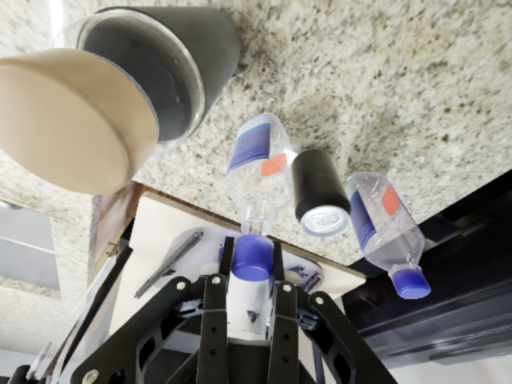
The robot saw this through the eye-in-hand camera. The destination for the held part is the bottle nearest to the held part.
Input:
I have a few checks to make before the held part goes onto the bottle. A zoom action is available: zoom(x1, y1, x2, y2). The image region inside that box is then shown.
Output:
zoom(220, 210, 320, 310)
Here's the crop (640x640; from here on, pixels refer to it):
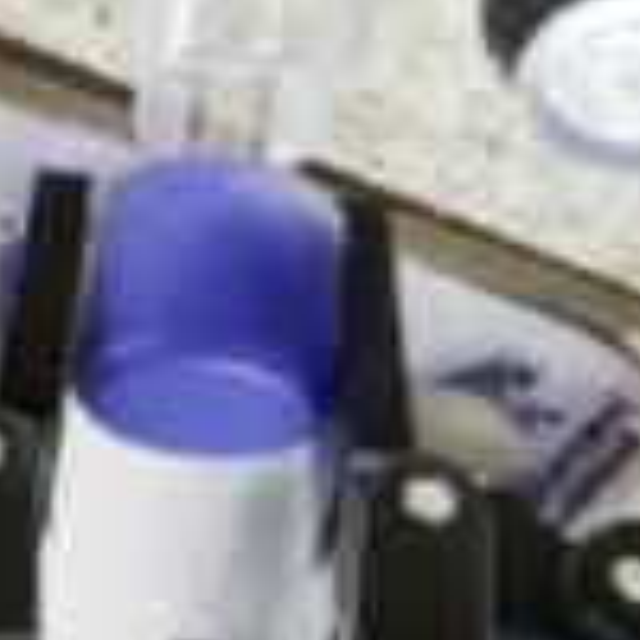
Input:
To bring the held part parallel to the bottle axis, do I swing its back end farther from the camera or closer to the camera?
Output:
closer
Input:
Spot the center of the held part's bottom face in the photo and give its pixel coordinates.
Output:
(218, 224)
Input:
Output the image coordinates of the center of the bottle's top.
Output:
(229, 119)
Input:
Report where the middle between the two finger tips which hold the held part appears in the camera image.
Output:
(211, 246)
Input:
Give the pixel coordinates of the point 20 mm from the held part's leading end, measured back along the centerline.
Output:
(204, 384)
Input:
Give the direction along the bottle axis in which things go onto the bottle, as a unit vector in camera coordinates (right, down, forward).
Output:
[0.07, -0.65, 0.75]
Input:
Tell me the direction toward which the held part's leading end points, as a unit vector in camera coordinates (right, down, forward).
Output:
[0.08, -0.72, 0.69]
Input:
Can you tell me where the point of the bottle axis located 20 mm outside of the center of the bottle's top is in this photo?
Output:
(218, 251)
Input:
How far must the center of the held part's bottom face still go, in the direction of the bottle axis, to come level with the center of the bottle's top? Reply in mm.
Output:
16.6 mm
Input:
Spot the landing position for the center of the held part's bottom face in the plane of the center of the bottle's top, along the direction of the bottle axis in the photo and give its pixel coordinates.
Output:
(228, 116)
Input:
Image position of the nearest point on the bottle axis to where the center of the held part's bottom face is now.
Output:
(220, 227)
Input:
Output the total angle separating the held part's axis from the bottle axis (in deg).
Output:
5 degrees
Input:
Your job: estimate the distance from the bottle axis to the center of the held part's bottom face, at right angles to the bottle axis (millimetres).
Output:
0.7 mm
